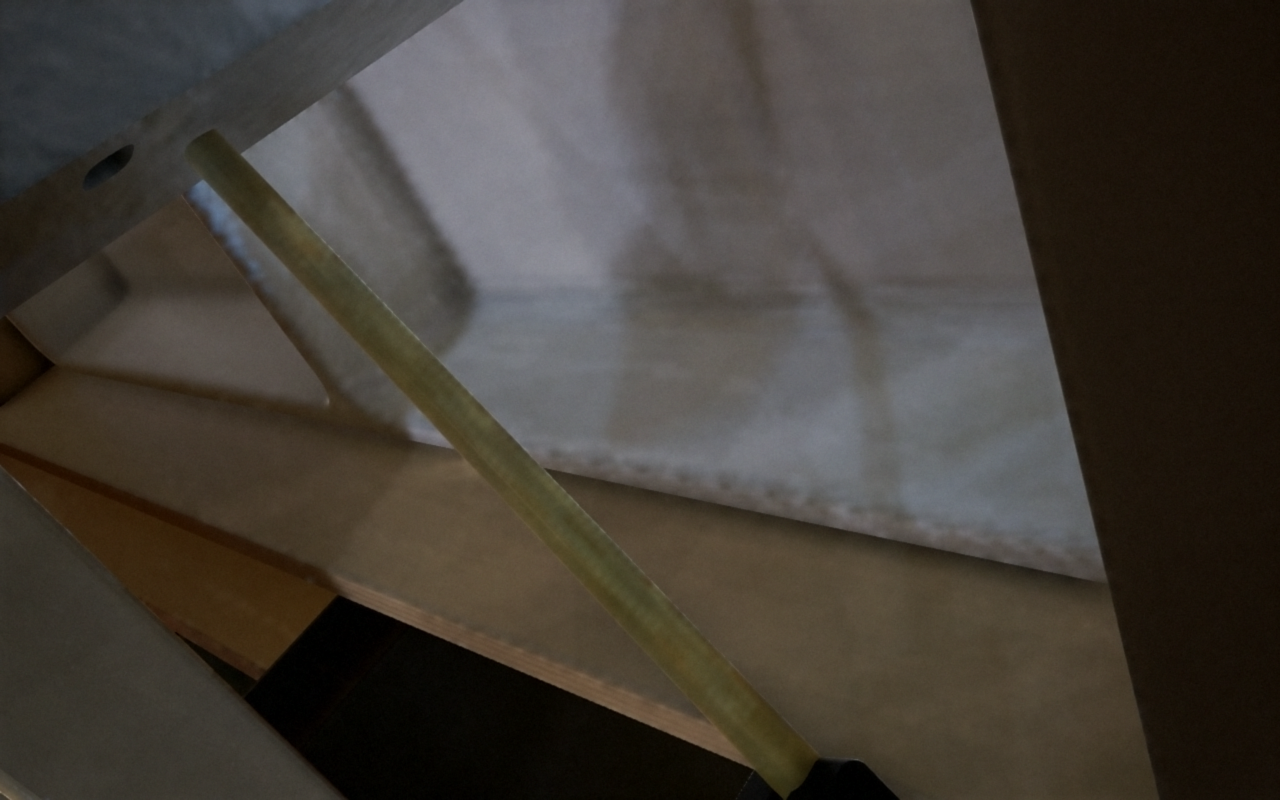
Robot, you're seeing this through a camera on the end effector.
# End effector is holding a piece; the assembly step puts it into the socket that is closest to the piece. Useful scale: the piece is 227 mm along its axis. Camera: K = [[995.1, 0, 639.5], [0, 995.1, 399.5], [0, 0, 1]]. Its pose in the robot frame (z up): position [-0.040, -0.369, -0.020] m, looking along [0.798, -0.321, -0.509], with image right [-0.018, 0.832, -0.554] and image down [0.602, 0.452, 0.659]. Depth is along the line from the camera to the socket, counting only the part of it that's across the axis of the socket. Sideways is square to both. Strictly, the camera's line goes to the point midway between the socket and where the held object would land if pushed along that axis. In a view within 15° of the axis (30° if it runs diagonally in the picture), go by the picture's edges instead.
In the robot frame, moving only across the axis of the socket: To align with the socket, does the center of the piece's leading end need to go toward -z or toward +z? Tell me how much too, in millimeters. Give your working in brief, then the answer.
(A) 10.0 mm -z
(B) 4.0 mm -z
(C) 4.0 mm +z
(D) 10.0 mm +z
Move to the right ≈ -7.8 mm, along [-0.29, 0.22, -0.93]
Move further from the camera ≈ -7.7 mm, along [0.75, -0.55, -0.36]
z: -7.8 × -0.93 + -7.7 × -0.36 = 10.0 mm
=> D

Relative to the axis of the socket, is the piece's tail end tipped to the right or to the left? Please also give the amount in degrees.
left, 1°

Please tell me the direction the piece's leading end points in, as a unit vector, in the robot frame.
[-0.53, -0.85, -0.05]

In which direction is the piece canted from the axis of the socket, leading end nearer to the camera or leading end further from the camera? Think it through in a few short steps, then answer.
If it were straight, the piece would be seen about 77° from end-on
It's seen about 71° from end-on
Its tail end leans 77 - 71 = 6° nearer to the camera, so its leading end points further from the camera
=> further

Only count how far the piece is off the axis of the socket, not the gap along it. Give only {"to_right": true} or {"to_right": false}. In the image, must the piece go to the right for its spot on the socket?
{"to_right": false}

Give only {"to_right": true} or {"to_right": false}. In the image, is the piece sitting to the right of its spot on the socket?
{"to_right": true}

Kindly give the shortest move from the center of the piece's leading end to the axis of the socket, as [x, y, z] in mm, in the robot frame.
[-3.5, 2.6, 10.1]

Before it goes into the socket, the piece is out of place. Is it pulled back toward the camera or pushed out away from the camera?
Pushed out

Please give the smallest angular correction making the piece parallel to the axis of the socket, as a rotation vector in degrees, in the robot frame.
[-2, 2, -4]

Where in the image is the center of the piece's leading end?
[200, 144]

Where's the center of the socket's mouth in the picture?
[108, 167]

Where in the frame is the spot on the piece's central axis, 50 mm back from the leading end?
[535, 497]

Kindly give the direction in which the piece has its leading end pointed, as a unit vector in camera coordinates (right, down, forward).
[-0.67, -0.73, -0.12]

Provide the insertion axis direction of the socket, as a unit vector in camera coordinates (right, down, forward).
[-0.66, -0.72, -0.21]

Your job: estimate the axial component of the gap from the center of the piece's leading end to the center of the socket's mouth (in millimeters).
1.7 mm

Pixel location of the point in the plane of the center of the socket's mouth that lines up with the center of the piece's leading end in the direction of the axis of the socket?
[188, 131]
